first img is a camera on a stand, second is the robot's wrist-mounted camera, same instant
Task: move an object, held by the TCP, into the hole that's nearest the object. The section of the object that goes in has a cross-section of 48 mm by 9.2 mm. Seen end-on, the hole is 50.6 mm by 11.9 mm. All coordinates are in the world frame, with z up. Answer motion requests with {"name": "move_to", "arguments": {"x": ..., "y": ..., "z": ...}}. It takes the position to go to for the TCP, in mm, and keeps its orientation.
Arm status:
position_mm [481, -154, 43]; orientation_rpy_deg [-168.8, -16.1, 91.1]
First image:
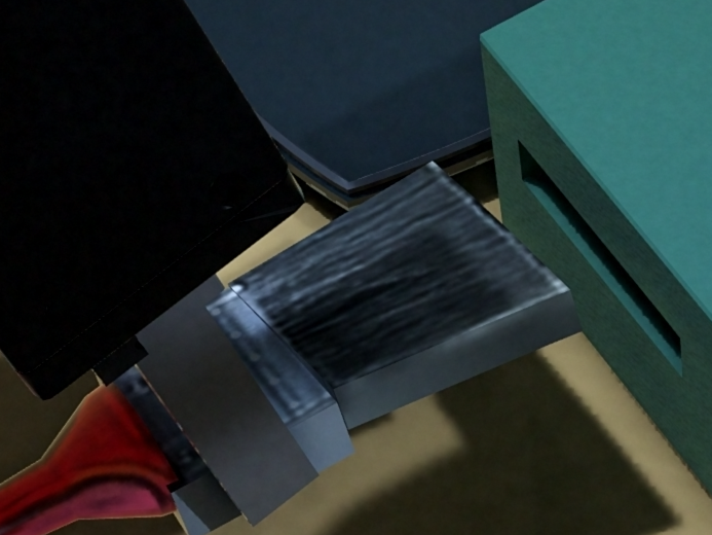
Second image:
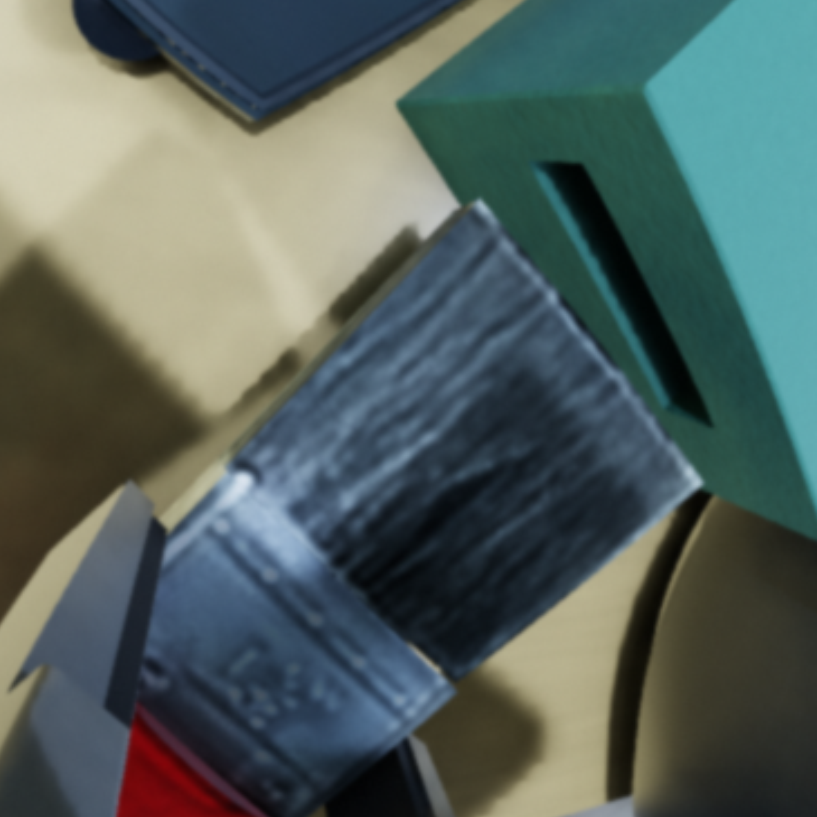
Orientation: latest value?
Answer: [-168.8, -16.1, 91.1]
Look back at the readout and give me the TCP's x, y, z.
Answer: [481, -154, 43]
